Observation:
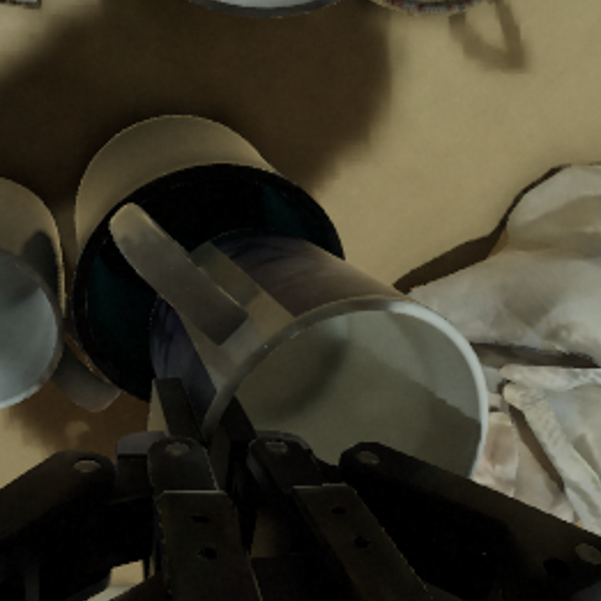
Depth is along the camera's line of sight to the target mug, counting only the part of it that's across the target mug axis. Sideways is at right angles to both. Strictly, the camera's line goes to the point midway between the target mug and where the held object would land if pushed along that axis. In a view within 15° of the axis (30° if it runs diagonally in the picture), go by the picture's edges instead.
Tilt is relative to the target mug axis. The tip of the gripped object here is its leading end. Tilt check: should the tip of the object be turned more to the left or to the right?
right
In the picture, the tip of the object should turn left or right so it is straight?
right
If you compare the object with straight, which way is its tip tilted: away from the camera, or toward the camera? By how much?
Away from the camera, 12 degrees
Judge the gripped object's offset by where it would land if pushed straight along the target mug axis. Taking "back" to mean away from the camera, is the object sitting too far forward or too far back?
too far back
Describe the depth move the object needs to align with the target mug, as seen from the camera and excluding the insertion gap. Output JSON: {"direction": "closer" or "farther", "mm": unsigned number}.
{"direction": "closer", "mm": 10.7}
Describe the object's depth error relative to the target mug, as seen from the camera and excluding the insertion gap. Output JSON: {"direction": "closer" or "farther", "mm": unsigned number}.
{"direction": "farther", "mm": 10.7}
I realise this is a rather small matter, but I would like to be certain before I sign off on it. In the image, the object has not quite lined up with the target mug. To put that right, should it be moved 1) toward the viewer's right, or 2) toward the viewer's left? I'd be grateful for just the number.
2
